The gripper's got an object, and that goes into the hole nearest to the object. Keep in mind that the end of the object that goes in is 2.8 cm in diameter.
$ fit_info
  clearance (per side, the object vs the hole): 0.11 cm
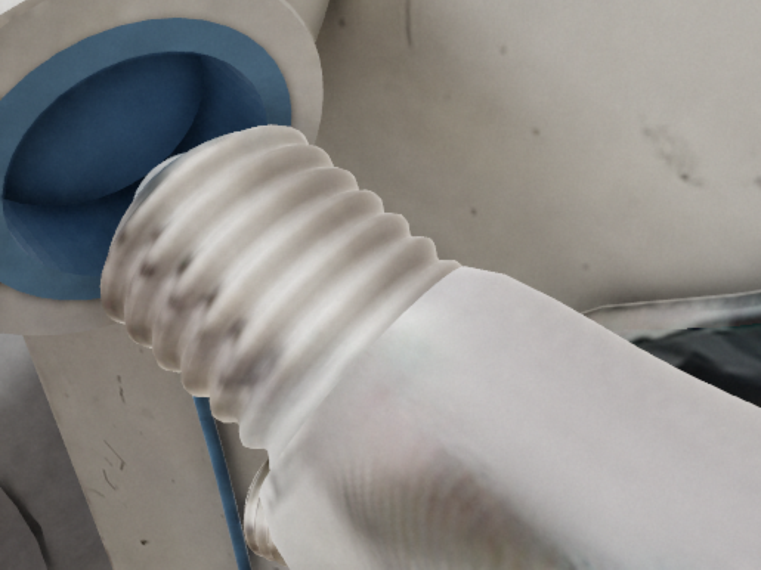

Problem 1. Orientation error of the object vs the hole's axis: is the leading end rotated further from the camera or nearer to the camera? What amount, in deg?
nearer, 12°

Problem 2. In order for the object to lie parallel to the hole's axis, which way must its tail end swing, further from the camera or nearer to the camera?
nearer

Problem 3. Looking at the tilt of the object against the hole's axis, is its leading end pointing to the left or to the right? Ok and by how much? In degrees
left, 4°

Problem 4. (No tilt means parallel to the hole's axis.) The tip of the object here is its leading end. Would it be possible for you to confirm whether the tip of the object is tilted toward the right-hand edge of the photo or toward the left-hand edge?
It is tilted toward the left-hand edge.

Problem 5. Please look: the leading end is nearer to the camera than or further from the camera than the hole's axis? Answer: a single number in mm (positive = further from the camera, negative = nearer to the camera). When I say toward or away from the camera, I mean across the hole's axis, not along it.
-0.3

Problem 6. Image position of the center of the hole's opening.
(152, 171)

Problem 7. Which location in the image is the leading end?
(164, 180)

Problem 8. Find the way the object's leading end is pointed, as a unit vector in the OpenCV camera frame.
[-0.76, -0.63, 0.16]

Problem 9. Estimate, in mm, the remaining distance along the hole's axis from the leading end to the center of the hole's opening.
2.3 mm

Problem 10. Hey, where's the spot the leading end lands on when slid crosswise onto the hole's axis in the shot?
(164, 182)

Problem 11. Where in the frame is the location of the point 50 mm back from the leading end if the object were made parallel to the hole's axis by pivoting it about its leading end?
(497, 525)

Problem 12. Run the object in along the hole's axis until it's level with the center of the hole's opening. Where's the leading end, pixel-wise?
(153, 168)
